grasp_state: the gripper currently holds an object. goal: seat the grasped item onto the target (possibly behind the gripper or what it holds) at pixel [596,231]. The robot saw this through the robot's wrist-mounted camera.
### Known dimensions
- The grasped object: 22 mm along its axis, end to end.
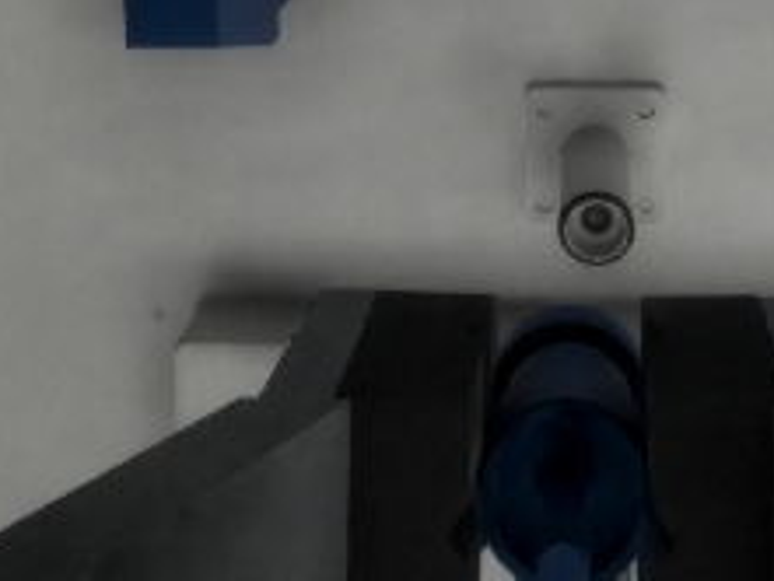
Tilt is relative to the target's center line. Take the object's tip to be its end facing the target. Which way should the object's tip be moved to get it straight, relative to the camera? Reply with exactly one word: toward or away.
toward
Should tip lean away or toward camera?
toward
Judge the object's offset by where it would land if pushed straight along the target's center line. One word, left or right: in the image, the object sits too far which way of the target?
left
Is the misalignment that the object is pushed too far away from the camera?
Yes
